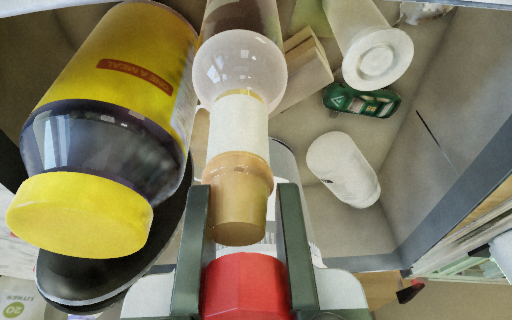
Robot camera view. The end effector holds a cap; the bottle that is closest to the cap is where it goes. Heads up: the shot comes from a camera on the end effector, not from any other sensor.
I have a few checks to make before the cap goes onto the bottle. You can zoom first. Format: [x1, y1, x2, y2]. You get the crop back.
[160, 170, 310, 320]
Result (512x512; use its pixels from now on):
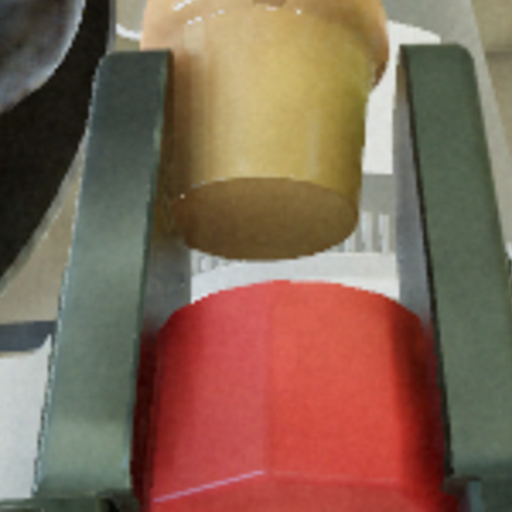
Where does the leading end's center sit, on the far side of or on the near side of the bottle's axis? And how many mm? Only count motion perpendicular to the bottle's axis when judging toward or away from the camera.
0 mm
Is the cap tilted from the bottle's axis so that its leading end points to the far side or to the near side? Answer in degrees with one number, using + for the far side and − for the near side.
8
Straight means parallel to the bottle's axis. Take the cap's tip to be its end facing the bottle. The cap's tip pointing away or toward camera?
away
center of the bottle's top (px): [261, 223]
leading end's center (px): [292, 351]
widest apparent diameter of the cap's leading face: 275 px
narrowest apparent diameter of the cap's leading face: 134 px
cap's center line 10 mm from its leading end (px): [293, 475]
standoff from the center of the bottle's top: 12 mm
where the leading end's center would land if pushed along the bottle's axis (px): [292, 224]
